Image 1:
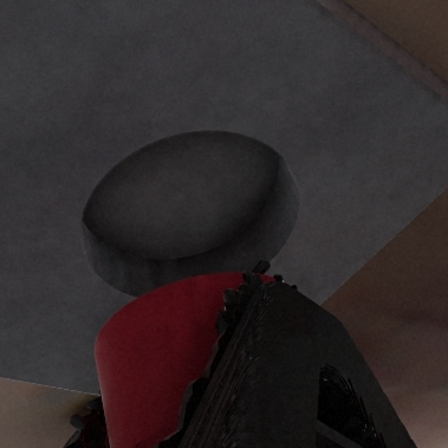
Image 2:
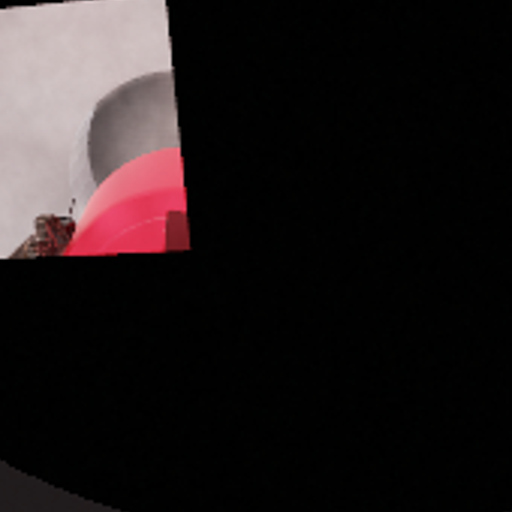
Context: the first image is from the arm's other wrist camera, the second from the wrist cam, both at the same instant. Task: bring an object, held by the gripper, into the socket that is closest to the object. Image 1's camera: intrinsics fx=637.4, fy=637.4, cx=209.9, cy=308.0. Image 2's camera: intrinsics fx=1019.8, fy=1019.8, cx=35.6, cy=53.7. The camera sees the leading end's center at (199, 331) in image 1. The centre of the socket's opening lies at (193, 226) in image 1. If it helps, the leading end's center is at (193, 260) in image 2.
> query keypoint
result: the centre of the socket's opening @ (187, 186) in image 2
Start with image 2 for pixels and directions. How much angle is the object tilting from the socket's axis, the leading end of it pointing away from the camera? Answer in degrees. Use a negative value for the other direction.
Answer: 8.9
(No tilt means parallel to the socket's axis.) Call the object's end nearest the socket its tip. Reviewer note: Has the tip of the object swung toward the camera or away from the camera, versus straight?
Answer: The tip has swung 8.9° away from the camera.
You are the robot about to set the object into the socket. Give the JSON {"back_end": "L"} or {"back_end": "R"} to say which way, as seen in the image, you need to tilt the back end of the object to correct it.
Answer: {"back_end": "L"}
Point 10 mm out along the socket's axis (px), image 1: (206, 268)
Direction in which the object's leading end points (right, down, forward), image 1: [-0.24, -0.84, 0.48]
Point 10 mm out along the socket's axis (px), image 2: (176, 215)
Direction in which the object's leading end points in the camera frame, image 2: [0.20, -0.18, 0.96]
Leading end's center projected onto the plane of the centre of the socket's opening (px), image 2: (215, 195)
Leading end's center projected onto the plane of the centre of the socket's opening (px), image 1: (172, 239)
